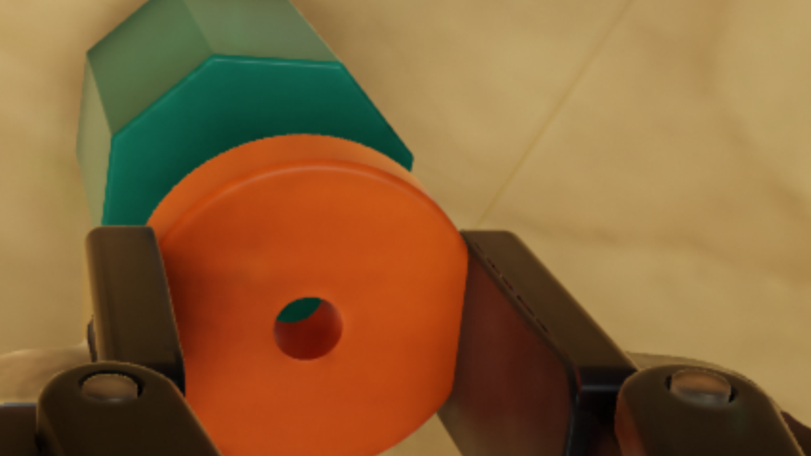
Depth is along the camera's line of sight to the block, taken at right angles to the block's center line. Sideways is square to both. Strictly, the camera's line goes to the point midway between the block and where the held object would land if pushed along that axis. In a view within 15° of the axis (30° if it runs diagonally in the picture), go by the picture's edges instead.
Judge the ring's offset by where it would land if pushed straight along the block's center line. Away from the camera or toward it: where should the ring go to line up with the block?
Toward it

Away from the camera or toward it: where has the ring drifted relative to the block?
Away from it

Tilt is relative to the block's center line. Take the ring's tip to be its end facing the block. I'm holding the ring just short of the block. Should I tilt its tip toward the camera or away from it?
Toward the camera.

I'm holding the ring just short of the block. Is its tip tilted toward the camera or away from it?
Away from the camera.

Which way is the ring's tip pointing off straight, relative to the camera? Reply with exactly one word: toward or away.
away
